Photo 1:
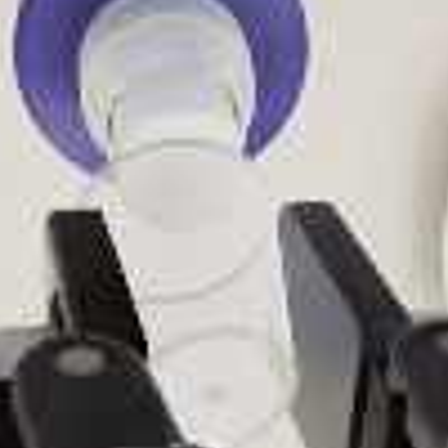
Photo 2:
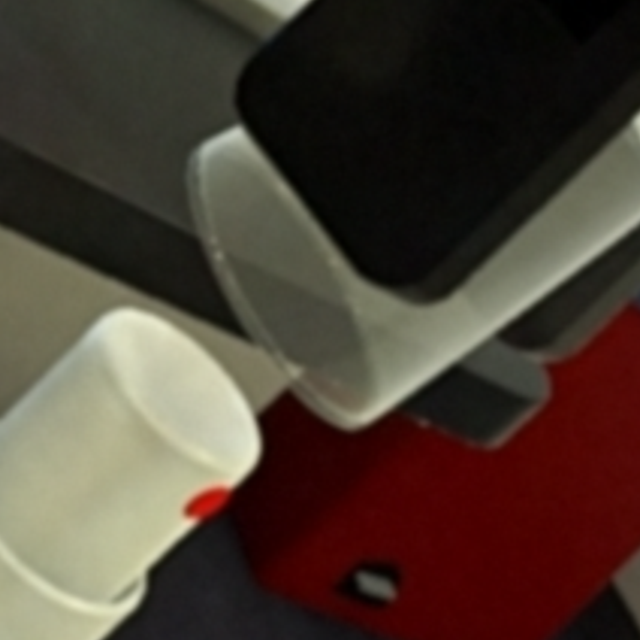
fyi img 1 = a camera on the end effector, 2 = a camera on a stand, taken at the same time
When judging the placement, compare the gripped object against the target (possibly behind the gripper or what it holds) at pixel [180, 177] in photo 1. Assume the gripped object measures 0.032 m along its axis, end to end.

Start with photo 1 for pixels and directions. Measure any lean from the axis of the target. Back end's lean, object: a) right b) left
a
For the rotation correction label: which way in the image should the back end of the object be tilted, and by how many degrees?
Left, 4°
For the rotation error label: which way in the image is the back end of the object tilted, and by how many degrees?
Right, 4°
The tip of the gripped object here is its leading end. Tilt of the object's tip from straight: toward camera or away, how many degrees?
Toward, 13°
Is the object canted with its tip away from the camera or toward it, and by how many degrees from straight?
Tip toward the camera, 13°
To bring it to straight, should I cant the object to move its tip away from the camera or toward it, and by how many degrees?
Tip away from the camera, 13°
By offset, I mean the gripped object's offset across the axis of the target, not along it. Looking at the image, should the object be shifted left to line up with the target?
No
